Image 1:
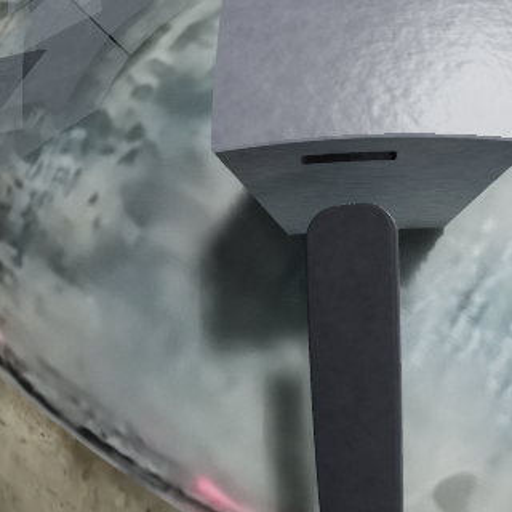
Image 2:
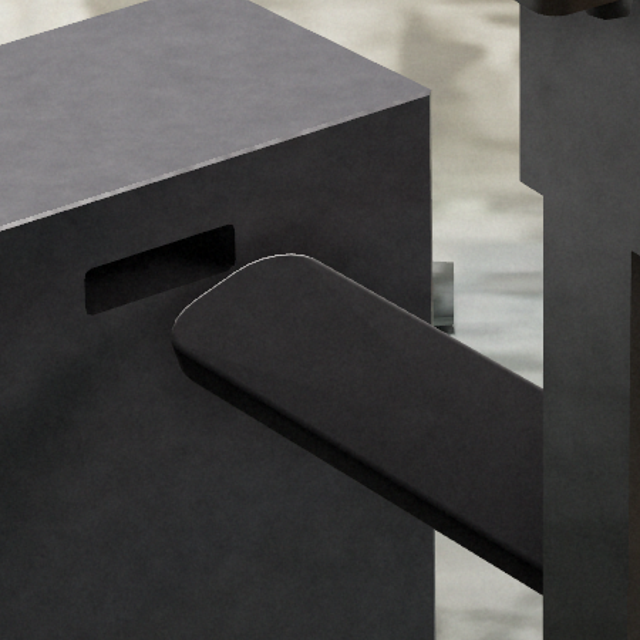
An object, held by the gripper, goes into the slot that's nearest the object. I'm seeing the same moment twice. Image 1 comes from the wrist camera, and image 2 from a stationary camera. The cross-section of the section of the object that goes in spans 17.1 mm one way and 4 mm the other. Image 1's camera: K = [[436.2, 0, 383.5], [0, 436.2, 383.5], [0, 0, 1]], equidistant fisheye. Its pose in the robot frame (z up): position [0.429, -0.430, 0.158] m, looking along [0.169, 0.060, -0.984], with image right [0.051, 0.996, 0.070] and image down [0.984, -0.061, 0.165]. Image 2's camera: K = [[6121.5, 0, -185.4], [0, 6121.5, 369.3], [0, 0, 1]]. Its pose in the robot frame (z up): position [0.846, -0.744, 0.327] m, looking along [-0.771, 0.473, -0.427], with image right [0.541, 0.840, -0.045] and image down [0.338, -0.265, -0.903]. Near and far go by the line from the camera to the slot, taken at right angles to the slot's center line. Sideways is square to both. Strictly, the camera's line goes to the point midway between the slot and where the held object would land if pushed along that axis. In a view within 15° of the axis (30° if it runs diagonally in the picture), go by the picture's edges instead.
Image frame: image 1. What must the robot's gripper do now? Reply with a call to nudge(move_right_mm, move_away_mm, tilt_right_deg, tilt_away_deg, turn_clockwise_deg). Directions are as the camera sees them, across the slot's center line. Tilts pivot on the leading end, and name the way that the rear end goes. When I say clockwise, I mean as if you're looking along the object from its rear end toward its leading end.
nudge(0.0, 0.3, 2, 0, 19)
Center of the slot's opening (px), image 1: (348, 157)
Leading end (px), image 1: (350, 205)
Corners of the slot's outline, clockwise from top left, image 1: (298, 156), (398, 151), (395, 159), (301, 164)
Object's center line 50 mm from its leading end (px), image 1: (358, 470)
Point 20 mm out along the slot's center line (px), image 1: (353, 260)
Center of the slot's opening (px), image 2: (160, 269)
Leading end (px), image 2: (219, 299)
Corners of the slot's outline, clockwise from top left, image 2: (84, 270), (234, 222), (235, 268), (85, 317)
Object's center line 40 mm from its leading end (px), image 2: (467, 447)
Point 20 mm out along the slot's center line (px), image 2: (283, 337)
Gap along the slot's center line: 10 mm
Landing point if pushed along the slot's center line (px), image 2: (160, 266)
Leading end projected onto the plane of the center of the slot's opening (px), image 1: (348, 156)
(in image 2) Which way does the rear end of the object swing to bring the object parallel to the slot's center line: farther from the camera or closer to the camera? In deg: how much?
Farther, 1 degree
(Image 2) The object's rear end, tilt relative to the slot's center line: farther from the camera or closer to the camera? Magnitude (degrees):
Closer, 1 degree
